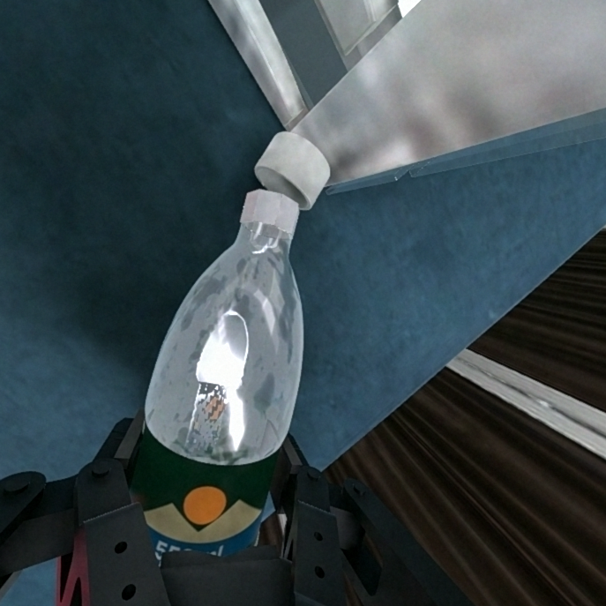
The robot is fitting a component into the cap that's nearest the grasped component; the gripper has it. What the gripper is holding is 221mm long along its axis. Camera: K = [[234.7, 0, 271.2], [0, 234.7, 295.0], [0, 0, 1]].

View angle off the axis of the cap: 72°
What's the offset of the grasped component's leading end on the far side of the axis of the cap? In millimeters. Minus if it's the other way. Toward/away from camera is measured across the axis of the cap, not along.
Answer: 0
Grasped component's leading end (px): (274, 202)
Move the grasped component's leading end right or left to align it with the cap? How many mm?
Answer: 0 mm
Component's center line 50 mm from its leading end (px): (247, 303)
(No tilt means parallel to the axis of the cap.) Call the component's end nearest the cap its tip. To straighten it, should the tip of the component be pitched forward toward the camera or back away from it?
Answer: The tip should be pitched forward toward the camera.
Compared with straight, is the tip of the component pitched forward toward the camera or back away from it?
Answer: The tip is pitched back away from the camera.
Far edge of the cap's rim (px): (278, 197)
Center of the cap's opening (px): (282, 189)
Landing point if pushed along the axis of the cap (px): (282, 189)
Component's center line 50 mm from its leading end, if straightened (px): (219, 290)
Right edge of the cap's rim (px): (306, 207)
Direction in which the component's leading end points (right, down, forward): [0.25, -0.97, -0.02]
